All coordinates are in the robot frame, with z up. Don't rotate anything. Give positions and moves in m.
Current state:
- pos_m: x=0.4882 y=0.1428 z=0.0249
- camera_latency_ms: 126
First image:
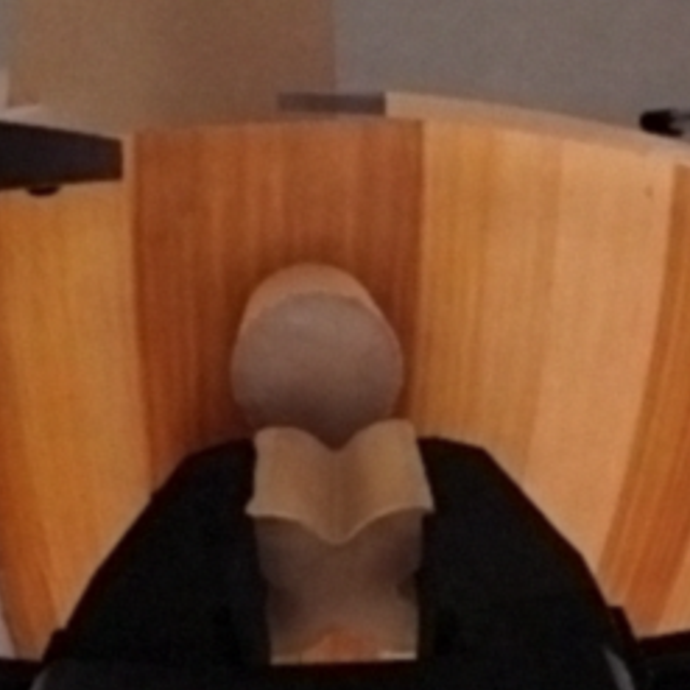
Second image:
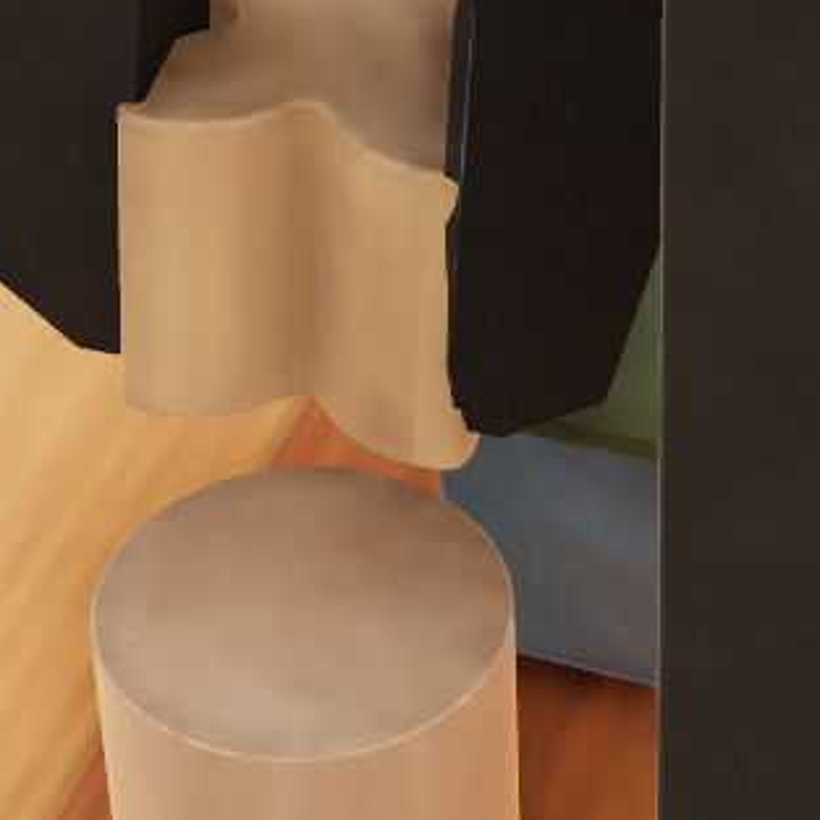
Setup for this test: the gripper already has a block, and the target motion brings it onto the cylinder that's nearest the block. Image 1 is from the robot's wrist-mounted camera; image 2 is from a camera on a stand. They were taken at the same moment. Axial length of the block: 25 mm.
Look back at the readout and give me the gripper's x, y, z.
x=0.4882 y=0.1428 z=0.0249
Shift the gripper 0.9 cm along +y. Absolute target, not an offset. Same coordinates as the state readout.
x=0.4882 y=0.1518 z=0.0249
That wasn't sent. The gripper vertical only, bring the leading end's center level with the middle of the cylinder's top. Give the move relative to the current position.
x=0.0000 y=0.0000 z=-0.0102
